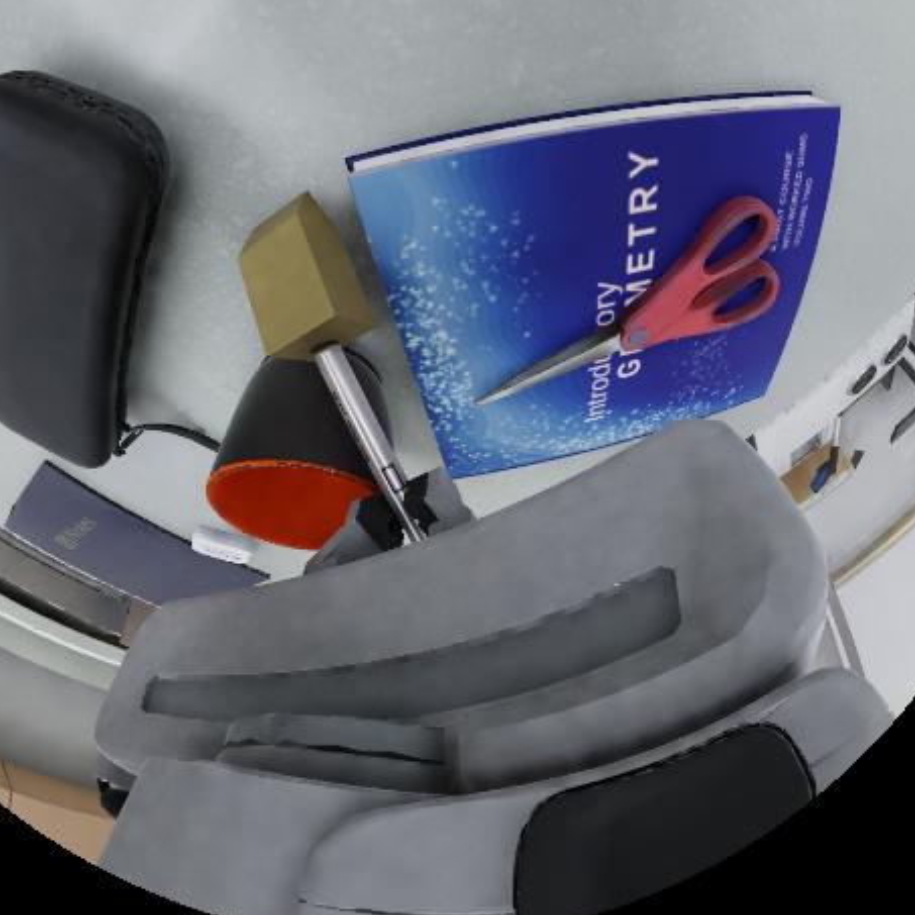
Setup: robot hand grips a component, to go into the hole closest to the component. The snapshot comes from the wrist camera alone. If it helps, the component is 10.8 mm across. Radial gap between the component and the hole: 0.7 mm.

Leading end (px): x=326, y=349
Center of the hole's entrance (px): x=323, y=347
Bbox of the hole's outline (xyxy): [309, 339, 338, 354]
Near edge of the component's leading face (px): x=325, y=347
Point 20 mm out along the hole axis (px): x=342, y=394
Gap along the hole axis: 2.8 mm
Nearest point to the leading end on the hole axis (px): x=326, y=353
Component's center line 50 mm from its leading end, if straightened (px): x=377, y=474
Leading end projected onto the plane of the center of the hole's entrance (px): x=323, y=343
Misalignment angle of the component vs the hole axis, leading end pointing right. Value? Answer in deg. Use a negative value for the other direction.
-5
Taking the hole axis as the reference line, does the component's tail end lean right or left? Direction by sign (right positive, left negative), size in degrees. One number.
5
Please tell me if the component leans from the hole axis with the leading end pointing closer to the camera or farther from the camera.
Closer
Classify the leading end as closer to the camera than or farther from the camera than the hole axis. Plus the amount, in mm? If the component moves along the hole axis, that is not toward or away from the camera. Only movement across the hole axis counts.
Can't tell exactly from this view: somewhere between 12.0 mm closer and 0.0 mm. I'd look again from closer, or from another side.
